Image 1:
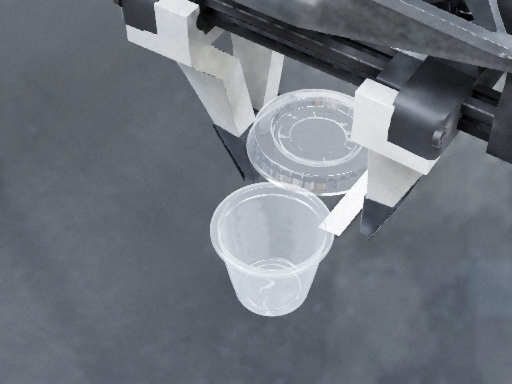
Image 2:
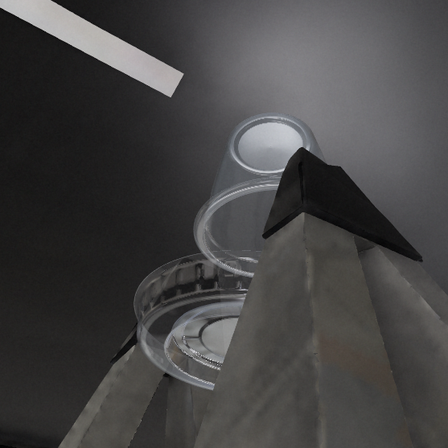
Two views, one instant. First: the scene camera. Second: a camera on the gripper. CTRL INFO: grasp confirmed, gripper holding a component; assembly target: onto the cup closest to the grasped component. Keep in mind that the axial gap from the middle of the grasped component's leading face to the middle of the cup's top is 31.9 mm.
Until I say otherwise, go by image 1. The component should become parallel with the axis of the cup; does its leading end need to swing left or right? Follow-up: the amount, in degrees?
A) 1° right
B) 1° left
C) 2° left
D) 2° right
D

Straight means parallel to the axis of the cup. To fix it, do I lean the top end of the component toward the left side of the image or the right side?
Left side

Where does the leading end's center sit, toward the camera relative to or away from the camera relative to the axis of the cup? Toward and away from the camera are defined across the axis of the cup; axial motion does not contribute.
away

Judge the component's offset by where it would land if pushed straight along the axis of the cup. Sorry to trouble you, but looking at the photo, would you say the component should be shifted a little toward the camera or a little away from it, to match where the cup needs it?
toward

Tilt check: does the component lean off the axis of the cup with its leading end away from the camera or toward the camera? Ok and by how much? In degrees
toward, 3°

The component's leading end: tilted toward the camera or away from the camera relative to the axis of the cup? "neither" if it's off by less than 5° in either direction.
neither

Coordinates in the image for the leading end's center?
(317, 146)

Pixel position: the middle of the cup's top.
(272, 226)

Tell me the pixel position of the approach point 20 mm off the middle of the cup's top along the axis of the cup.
(272, 188)

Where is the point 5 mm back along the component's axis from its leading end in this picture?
(318, 135)

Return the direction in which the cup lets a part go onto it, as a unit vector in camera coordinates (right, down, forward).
[0.01, 0.67, 0.74]

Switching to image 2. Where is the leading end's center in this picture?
(248, 319)

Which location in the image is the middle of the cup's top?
(274, 237)

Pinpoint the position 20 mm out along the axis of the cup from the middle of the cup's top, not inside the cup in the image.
(278, 304)

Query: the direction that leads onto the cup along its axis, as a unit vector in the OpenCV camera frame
[0.05, -0.77, 0.64]

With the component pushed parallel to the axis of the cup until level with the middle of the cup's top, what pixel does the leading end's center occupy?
(247, 200)

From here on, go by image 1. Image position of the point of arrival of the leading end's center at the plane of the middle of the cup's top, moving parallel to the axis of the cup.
(314, 209)

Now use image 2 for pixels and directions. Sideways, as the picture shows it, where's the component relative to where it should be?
Too far left
